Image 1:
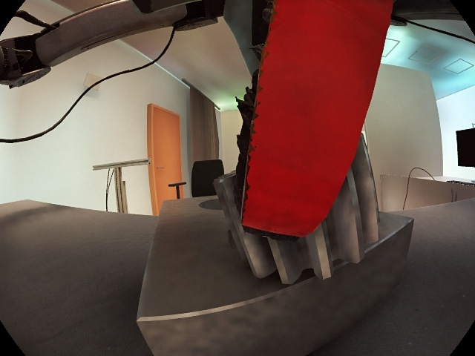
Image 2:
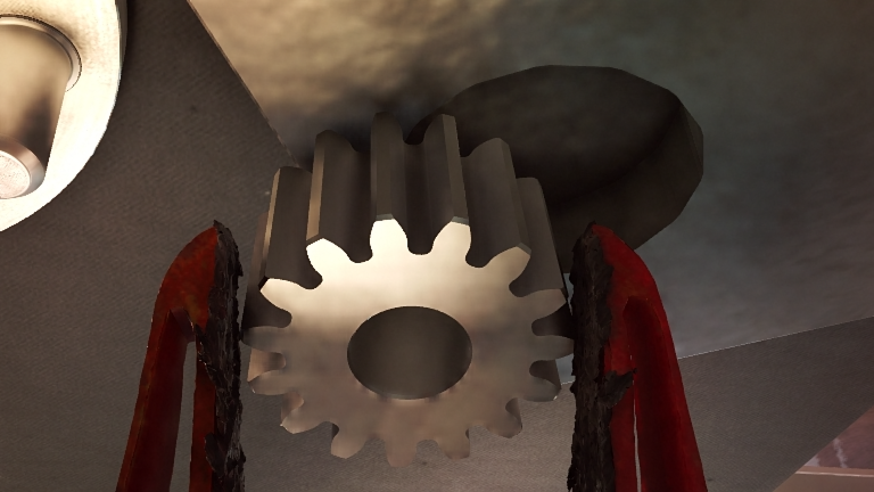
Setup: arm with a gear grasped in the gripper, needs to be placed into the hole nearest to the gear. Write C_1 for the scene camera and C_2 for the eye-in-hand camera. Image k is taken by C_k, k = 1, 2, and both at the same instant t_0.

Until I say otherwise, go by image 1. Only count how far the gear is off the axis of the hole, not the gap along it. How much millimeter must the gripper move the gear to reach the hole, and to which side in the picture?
9.7 mm to the left
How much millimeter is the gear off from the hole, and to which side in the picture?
9.7 mm to the right
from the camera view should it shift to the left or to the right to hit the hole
to the left
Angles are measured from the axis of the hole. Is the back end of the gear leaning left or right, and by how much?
Left, 15°
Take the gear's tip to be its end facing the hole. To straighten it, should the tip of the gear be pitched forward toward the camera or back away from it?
The tip should be pitched forward toward the camera.
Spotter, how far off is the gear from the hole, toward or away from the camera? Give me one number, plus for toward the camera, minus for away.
+19.2 mm
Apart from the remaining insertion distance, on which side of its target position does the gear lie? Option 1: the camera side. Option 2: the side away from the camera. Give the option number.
1
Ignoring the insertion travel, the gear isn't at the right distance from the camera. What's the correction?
Move it farther from the camera.
